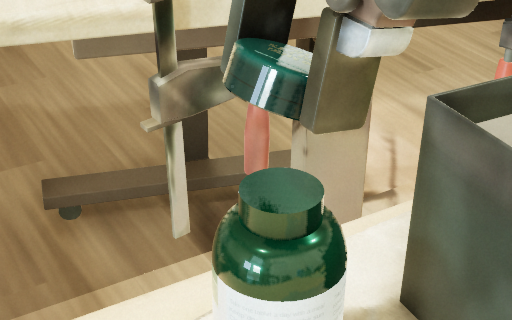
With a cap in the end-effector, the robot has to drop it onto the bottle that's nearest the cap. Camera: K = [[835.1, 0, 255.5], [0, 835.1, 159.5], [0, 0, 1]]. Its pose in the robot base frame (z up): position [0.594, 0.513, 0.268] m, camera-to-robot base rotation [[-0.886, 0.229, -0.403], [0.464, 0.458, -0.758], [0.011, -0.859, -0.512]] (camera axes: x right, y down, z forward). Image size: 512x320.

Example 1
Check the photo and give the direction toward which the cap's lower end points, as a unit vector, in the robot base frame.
[0.34, 0.03, -0.94]

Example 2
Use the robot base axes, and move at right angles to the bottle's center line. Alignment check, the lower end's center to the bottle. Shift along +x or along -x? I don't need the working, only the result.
-x

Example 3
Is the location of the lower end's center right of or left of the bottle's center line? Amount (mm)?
Left, 0.9 mm

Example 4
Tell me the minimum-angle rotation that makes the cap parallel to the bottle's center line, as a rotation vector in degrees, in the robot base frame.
[-2, 20, 0]

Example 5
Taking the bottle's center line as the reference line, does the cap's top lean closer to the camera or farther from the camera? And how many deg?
Farther, 12°

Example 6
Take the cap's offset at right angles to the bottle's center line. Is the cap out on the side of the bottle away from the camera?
No

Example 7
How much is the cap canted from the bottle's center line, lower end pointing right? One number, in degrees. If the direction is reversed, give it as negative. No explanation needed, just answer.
-16

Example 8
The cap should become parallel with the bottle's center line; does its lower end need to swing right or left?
Right

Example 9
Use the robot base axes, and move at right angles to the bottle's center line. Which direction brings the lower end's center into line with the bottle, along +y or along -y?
-y

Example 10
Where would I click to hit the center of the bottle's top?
(281, 189)

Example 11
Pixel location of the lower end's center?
(281, 99)

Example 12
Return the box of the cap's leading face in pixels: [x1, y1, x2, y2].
[222, 76, 339, 124]

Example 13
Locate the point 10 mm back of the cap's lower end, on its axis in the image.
(291, 70)

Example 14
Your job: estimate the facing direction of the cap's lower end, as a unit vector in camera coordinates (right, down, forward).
[-0.30, 0.90, 0.32]

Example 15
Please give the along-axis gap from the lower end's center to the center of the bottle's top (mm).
39.6 mm

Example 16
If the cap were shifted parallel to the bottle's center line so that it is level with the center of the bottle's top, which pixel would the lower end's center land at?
(278, 202)
